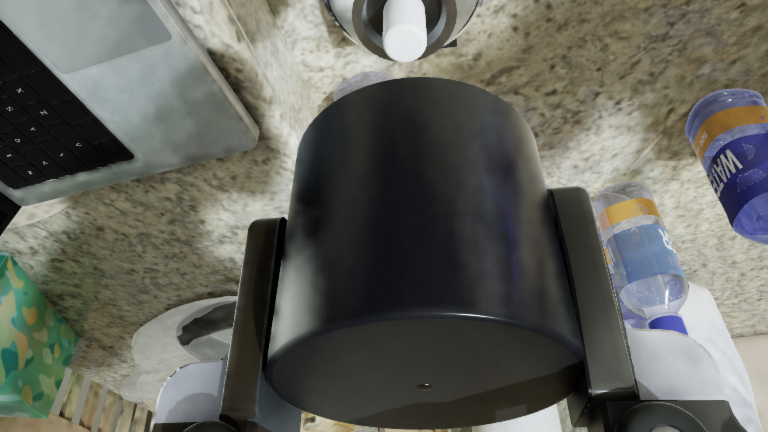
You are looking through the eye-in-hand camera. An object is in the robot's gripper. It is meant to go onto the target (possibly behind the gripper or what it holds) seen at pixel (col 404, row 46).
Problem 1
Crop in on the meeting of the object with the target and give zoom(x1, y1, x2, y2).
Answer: zoom(190, 0, 590, 400)
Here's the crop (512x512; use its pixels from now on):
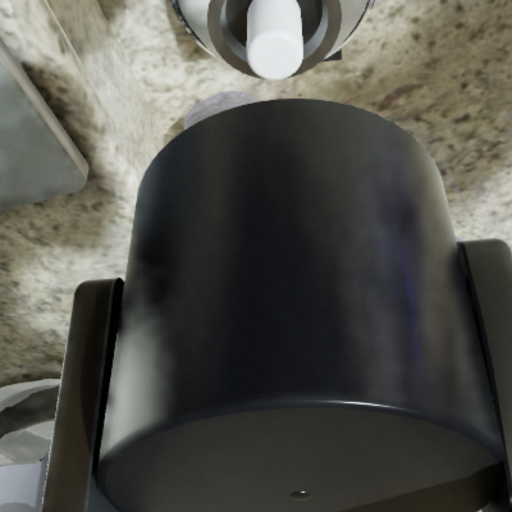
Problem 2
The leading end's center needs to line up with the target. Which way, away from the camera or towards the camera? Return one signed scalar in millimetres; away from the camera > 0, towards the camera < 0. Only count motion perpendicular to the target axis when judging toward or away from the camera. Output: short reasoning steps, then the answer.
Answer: Leading end at (288,220), target at (274,59)
Gap along the axis ≈ 45.4 mm
Pushed straight on, it lands at (283,63)
Its miss has a component of 5.3 px away from the camera
Scale that way ≈ 4.14 px/mm
Offset = 5.3 / 4.14 = 1.3 mm
Answer: -1.3
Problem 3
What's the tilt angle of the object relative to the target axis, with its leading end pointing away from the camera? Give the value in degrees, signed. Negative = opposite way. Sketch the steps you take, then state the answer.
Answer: If it were straight, the object would be seen about 47° from end-on
It's seen about 48° from end-on
Its tail end leans 48 - 47 = 1° away from the camera, so its leading end points towards the camera
Answer: -1
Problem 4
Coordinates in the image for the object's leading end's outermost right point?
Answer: (442,216)
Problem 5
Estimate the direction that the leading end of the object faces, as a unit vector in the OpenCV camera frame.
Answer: [0.01, -0.80, 0.60]
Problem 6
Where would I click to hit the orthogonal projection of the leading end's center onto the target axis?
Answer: (277,216)
